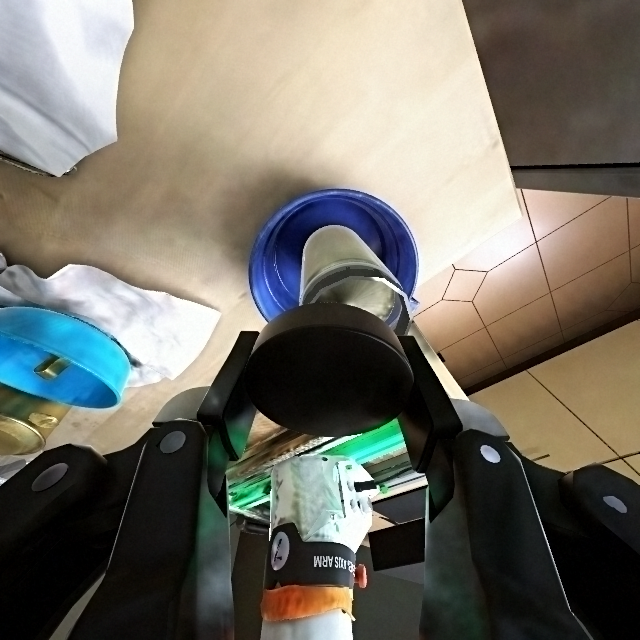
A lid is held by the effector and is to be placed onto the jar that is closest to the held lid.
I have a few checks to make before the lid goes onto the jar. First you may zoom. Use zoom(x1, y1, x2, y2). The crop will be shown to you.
zoom(170, 200, 450, 480)
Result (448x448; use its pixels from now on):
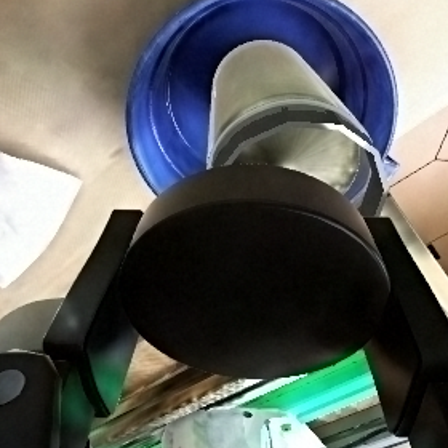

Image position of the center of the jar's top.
[298, 204]

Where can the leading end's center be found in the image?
[252, 262]

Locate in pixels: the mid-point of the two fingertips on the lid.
[252, 235]

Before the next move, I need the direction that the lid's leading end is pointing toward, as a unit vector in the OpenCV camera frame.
[0.02, -0.55, 0.84]

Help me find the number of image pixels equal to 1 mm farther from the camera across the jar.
3.1

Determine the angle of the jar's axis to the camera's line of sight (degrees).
36.9°

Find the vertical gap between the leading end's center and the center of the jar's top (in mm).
17 mm

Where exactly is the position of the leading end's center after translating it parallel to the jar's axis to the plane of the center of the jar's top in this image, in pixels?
[248, 216]

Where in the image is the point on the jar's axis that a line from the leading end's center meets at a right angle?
[311, 249]

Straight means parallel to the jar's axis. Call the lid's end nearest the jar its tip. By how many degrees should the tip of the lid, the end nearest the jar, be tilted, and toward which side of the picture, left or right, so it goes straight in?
2.9° to the left

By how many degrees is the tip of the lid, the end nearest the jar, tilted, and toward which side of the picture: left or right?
2.9° to the right
